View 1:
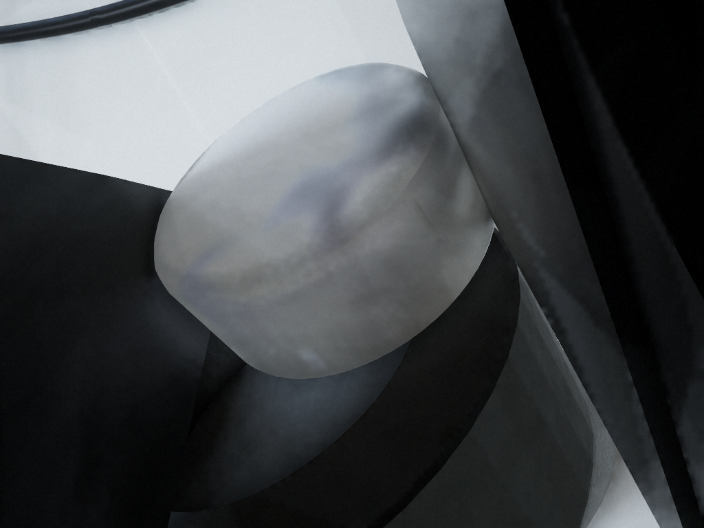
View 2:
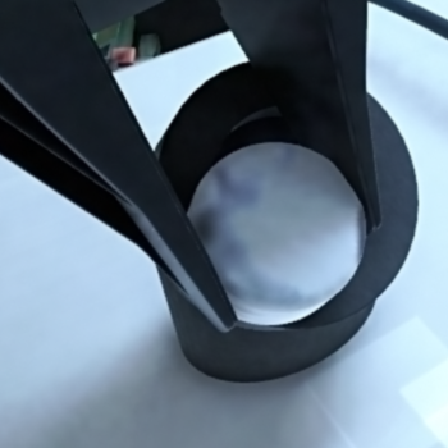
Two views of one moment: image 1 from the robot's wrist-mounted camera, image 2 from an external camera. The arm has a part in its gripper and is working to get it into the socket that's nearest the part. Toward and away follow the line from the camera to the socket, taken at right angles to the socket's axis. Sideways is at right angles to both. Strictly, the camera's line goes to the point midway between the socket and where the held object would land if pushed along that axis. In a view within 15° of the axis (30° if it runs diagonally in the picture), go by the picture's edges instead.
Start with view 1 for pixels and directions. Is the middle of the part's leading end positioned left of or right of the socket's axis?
Right

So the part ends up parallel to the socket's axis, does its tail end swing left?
No

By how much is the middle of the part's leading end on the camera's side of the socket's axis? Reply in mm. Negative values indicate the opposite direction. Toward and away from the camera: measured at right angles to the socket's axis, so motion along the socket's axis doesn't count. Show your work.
View 1: leading end at [352, 253], socket at [265, 363]
View 2: leading end at [266, 243], socket at [297, 188]
Let g be the gap along the axis, d the offset away from view 1's camera, and s the offset to the right in view 1
s ≈ 18.7 mm
In view 1 it looks 4.1 mm out along the axis: 0.87 g + 0.49 d - 0.05 s = 4.1
In view 2 it looks 7.9 mm across the axis (down is positive): 0.92 d + 0.4 s = 7.9
Solving: g = 5.5 mm, d = 0.5 mm
Answer: -0.5

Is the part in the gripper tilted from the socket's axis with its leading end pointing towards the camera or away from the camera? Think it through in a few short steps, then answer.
If it were straight, the part would be seen about 64° from end-on
It's seen about 54° from end-on
Its tail end leans 64 - 54 = 10° towards the camera, so its leading end points away from the camera
Answer: Away
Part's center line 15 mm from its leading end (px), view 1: [295, 175]
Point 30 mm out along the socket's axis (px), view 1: [126, 193]
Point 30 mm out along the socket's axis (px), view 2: [341, 163]
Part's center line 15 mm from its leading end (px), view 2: [279, 225]
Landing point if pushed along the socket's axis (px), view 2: [260, 246]
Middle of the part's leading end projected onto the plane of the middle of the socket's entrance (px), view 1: [371, 283]
